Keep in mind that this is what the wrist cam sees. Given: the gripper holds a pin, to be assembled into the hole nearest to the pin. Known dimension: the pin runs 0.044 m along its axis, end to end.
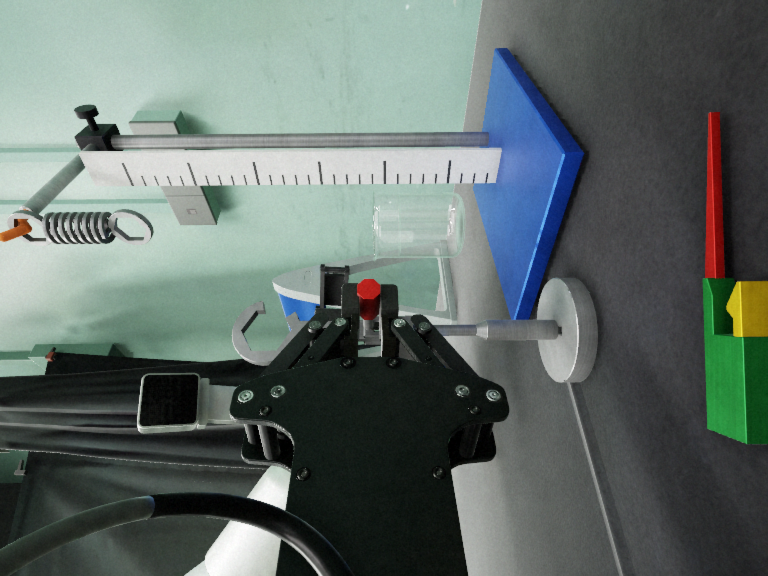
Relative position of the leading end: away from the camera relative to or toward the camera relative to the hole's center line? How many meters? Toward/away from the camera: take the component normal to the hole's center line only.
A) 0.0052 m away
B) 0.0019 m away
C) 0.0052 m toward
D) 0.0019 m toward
D
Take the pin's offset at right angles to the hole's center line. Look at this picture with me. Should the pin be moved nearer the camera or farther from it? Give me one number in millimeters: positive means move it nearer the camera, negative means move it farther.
-1.9 mm
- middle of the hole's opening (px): (376, 325)
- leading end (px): (368, 328)
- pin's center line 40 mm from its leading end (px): (368, 292)
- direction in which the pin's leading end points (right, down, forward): [-0.04, 0.47, 0.88]
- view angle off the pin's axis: 23 deg
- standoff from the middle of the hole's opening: 0.0014 m
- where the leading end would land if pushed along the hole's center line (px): (368, 329)
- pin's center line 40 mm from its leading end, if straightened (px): (367, 292)
